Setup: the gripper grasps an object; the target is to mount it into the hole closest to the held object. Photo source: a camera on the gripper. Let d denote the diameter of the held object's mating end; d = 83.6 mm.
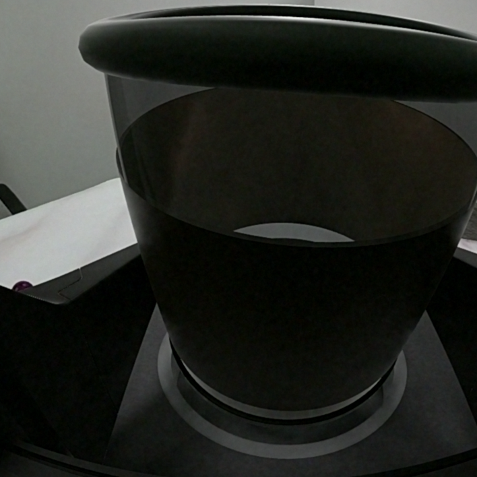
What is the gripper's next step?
Tilt the object's rear end 15° away from the viewer, pivoting on its lower end. Then guide it straight in.

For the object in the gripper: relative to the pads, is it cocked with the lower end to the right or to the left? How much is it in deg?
1° left
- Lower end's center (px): (285, 320)
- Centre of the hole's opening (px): (283, 350)
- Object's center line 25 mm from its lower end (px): (290, 274)
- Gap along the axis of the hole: 15.0 mm
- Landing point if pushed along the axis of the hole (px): (283, 350)
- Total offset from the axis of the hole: 0.4 mm
